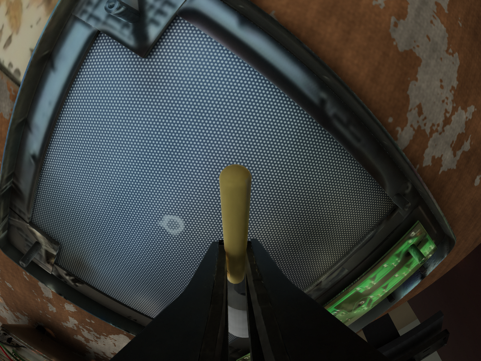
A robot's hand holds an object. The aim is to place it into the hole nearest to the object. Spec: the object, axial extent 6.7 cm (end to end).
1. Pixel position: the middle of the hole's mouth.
[245, 283]
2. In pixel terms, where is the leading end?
[235, 277]
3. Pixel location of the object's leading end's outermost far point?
[235, 270]
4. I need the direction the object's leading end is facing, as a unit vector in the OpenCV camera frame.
[-0.01, 0.69, 0.72]
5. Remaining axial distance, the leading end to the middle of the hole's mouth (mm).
5.9 mm
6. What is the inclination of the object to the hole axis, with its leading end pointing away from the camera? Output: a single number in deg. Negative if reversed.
8
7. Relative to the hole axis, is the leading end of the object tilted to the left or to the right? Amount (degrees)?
1 deg left
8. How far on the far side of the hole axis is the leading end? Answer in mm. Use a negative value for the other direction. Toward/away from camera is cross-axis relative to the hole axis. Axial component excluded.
0.1
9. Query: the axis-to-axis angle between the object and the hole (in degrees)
8
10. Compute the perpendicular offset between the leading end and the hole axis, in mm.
4.8
